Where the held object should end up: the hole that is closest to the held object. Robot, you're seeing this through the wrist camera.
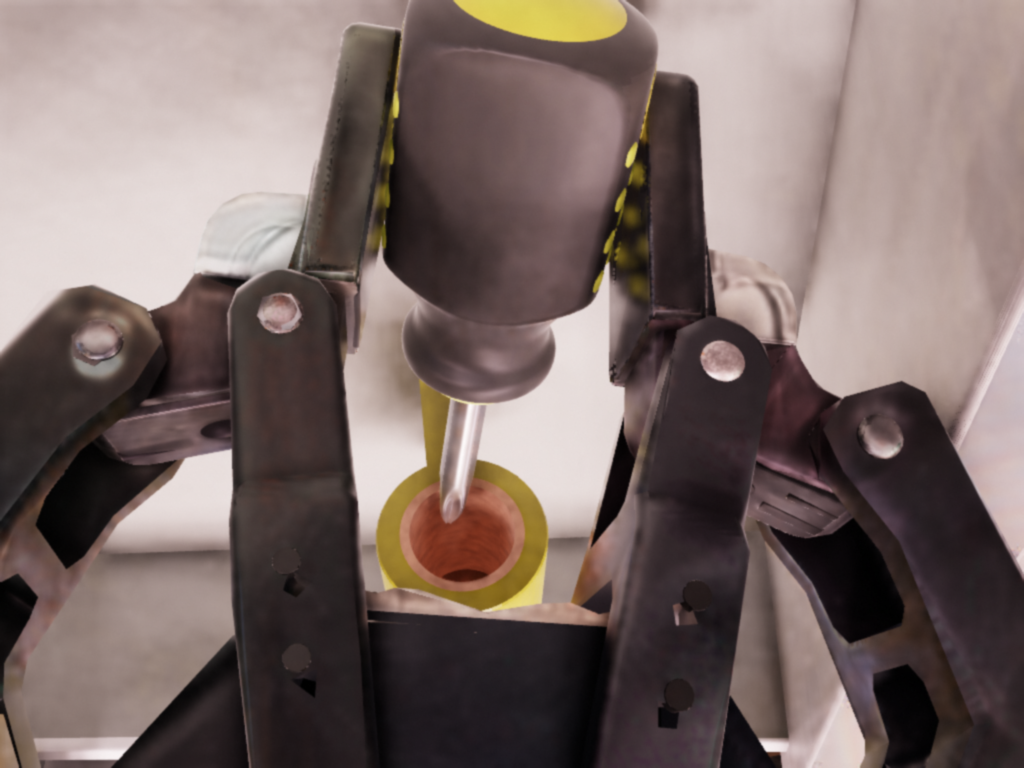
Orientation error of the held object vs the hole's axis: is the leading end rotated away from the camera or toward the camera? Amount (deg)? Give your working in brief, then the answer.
Leading end at [448, 520]
50 mm back along its center line: [484, 314]
If it were straight, that would be at [436, 366]
The difference has a component of 56.3 px away from the camera
At about 5.39 px/mm, that's 56.3 / 5.39 = 10.4 mm
Its tail end leans asin(10.4 / 50) = 12° that way, so its leading end points toward the camera
So: 12 deg toward
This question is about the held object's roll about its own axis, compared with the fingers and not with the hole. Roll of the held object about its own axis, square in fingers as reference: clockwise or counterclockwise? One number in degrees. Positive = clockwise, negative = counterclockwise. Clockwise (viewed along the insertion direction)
-3
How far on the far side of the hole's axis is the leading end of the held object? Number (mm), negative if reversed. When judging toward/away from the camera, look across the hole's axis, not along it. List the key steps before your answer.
Leading end at [448, 520], hole at [462, 532]
Gap along the axis ≈ 0.5 mm
Pushed straight in, it lands at [448, 522]
Its miss has a component of 11.1 px away from the camera
Scale that way ≈ 4.87 px/mm
Offset = 11.1 / 4.87 = 2.3 mm
So: 2.3
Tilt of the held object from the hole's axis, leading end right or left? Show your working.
Leading end at [448, 520]
50 mm back along its center line: [484, 314]
If it were straight, that would be at [436, 366]
The difference has a component of 51.5 px right
At about 6.7 px/mm, that's 51.5 / 6.7 = 7.7 mm
Its tail end leans asin(7.7 / 50) = 9° that way, so its leading end points left
So: left
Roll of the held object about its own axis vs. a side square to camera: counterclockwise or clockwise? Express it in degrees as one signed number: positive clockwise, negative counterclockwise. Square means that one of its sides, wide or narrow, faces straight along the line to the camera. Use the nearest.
-8
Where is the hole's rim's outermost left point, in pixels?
[408, 536]
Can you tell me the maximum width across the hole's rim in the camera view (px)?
106
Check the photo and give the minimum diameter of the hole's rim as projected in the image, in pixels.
96
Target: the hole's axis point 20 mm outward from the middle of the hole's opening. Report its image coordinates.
[459, 480]
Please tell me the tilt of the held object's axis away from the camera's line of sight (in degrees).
39
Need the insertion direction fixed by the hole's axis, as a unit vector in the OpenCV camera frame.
[-0.02, 0.56, 0.83]
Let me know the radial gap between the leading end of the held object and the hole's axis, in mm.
3.3
